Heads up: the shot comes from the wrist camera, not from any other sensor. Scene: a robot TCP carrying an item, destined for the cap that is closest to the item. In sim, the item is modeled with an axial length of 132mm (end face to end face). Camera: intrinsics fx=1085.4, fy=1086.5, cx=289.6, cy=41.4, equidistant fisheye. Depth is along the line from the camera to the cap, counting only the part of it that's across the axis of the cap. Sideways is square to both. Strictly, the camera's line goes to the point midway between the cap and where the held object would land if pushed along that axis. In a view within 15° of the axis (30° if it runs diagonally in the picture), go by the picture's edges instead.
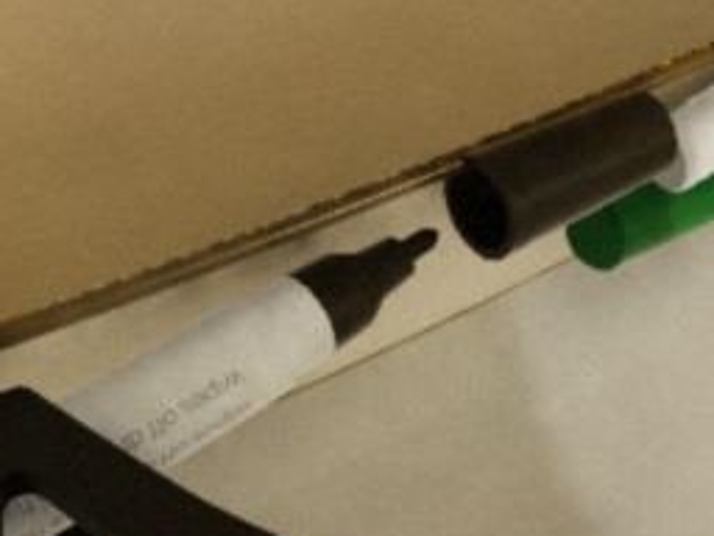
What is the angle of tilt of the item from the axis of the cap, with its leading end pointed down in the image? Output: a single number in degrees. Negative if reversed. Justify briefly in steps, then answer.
Leading end at x=435, y=232
50 mm back along its center line: x=177, y=395
If it were straight, that would be at x=151, y=351
The difference has a component of 50.2 px down in the image
At about 7.08 px/mm, that's 50.2 / 7.08 = 7.1 mm
Its back end leans asin(7.1 / 50) = 8° that way, so its leading end points up in the image
So: -8
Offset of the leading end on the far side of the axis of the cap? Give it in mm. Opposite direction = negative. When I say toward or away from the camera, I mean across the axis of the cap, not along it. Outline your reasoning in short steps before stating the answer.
Leading end at x=435, y=232, cap at x=478, y=208
Gap along the axis ≈ 4.9 mm
Pushed straight in, it lands at x=459, y=222
Its miss has a component of 22.7 px farther from the camera
Scale that way ≈ 3.35 px/mm
Offset = 22.7 / 3.35 = 6.8 mm
So: 6.8
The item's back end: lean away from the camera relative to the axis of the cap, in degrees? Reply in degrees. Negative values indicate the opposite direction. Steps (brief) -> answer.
If it were straight, the item would be seen about 60° from end-on
It's seen about 58° from end-on
Its back end leans 60 - 58 = 2° closer to the camera, so its leading end points farther from the camera
So: -2
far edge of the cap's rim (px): x=456, y=218
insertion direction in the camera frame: [0.85, -0.26, 0.45]
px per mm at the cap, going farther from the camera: 3.5
